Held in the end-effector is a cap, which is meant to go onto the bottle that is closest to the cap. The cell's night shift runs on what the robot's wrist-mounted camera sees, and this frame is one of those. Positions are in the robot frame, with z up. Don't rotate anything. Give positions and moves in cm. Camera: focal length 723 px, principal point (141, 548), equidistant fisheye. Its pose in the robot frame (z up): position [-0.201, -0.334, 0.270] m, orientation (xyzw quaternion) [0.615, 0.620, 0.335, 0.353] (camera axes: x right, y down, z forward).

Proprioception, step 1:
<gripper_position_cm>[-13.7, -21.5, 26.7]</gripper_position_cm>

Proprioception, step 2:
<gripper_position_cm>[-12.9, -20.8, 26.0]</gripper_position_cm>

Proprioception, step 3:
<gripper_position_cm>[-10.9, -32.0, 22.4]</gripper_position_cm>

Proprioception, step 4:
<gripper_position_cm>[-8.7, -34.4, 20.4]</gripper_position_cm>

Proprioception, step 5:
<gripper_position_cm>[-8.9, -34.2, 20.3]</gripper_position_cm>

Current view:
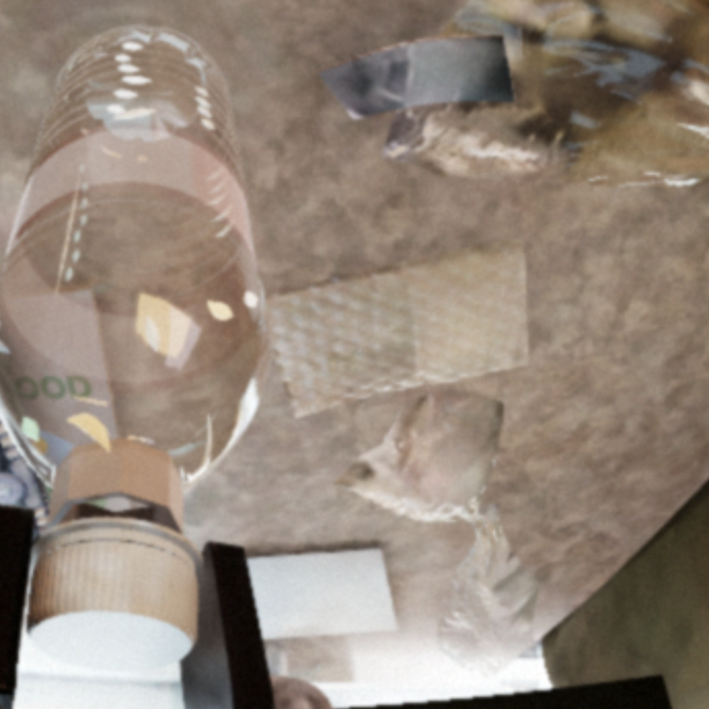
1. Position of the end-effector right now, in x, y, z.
[-8.9, -34.2, 20.3]
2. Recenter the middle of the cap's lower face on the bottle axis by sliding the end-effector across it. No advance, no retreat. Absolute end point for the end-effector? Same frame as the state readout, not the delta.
[-8.9, -34.2, 20.3]
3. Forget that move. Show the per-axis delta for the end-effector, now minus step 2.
[4.0, -13.4, -5.7]
